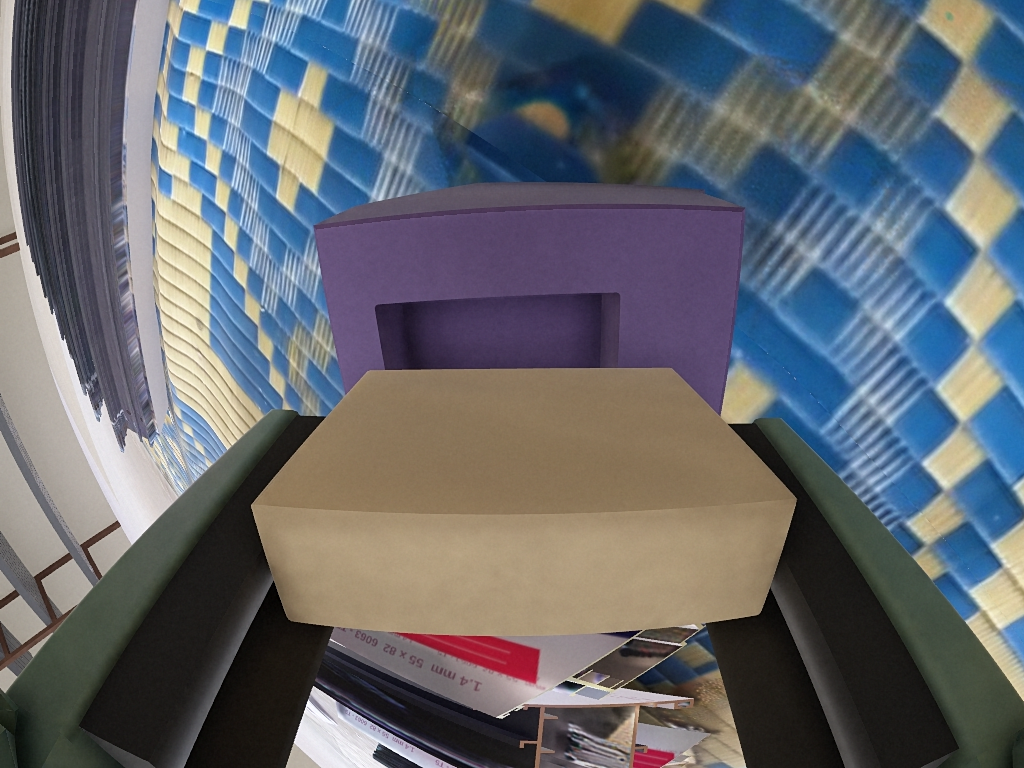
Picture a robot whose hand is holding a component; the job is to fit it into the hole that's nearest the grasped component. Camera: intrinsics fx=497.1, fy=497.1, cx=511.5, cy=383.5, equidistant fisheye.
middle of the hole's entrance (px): (503, 406)
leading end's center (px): (520, 505)
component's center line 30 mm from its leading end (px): (524, 636)
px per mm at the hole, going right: 4.5
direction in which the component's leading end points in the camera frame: [0.00, -0.32, 0.95]
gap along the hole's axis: 33.1 mm
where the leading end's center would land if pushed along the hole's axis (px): (519, 406)

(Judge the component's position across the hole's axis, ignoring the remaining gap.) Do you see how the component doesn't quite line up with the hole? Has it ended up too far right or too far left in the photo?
It's ended up too far right.

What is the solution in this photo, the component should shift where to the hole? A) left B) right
A

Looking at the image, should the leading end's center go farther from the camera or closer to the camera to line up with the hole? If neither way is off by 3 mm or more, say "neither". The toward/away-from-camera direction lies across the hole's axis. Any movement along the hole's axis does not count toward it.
neither

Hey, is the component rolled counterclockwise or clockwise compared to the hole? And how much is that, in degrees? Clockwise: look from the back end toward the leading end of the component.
clockwise, 2 deg

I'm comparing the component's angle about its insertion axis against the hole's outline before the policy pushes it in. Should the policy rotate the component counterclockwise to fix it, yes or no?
Yes.

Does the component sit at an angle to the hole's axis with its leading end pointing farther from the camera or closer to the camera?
farther

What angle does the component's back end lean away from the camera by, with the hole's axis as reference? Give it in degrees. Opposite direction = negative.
-9

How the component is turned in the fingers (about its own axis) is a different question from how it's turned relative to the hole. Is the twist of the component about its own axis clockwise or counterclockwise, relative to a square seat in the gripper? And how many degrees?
counterclockwise, 1 deg
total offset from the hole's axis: 3.7 mm
